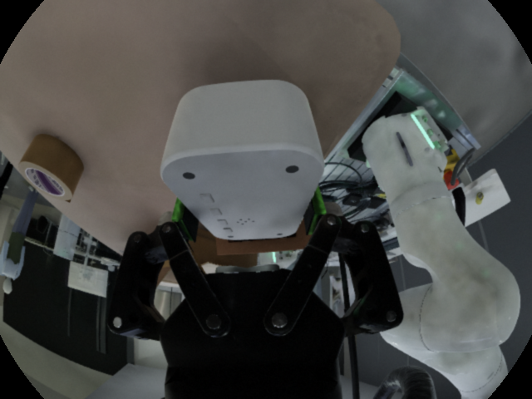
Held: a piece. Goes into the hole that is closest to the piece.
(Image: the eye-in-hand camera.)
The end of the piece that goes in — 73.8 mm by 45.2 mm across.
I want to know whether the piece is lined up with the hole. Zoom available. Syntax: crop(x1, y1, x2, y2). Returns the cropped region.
crop(50, 90, 290, 330)
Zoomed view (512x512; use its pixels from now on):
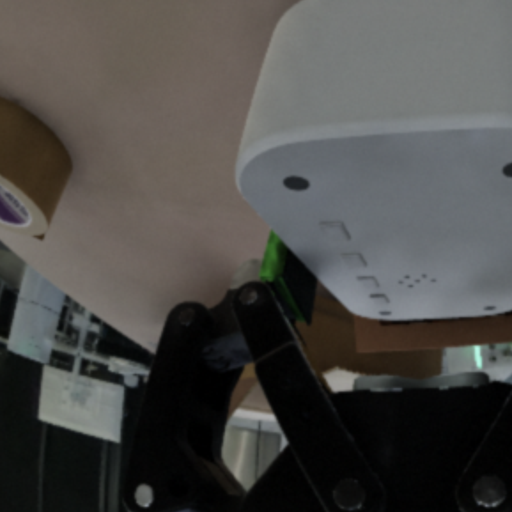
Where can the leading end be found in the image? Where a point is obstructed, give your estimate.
x=437, y=272
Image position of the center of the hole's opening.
x=444, y=273
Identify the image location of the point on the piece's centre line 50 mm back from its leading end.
x=429, y=226
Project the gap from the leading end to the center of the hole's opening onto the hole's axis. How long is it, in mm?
Can't tell exactly from this far: probably 12 to 35 mm. A closer look would help.
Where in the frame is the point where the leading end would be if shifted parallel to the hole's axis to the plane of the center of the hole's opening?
x=446, y=273
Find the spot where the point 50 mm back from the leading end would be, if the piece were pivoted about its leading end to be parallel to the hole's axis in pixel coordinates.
x=397, y=265
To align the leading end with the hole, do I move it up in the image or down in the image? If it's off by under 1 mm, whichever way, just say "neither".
neither
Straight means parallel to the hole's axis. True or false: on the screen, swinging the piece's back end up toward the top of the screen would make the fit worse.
True
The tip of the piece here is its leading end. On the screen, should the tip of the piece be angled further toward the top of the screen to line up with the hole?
Yes
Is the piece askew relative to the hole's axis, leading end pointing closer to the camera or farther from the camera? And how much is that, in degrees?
farther, 10 degrees
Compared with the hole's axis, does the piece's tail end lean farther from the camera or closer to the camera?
closer
